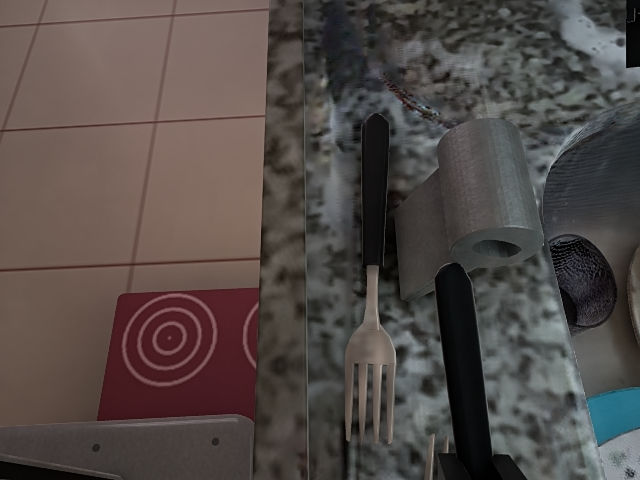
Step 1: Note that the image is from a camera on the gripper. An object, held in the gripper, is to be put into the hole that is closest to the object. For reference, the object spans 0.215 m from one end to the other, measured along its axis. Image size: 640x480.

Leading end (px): [451, 267]
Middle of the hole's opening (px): [496, 248]
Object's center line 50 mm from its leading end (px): [467, 394]
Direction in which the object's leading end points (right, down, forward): [0.00, -0.88, 0.47]
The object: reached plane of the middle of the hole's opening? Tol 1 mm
No
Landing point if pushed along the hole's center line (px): [449, 251]
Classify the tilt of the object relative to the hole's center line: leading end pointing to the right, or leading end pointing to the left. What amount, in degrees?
0 degrees
